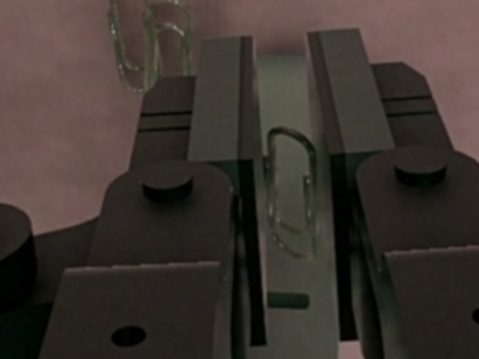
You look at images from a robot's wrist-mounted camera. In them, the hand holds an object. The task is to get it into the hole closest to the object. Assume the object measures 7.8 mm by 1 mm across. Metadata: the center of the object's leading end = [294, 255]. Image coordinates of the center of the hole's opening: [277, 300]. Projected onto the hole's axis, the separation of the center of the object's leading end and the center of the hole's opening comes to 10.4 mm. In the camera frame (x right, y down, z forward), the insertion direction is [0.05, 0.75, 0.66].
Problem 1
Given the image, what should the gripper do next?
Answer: Swing the object's back end 3 deg further from the camera, pivoting on its leading end. Roll it 25 deg anticlockwise, as seen from its back end. Shift the object 3 mm to the left. Then guide it straight in.
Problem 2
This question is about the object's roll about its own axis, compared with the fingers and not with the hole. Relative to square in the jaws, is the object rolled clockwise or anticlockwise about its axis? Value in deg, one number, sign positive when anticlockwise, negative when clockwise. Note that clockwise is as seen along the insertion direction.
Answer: -31
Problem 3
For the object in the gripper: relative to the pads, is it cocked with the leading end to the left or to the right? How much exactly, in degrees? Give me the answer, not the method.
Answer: 0 deg
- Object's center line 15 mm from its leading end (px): [290, 192]
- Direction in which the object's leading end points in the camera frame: [0.07, 0.71, 0.70]
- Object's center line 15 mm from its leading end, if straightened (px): [292, 187]
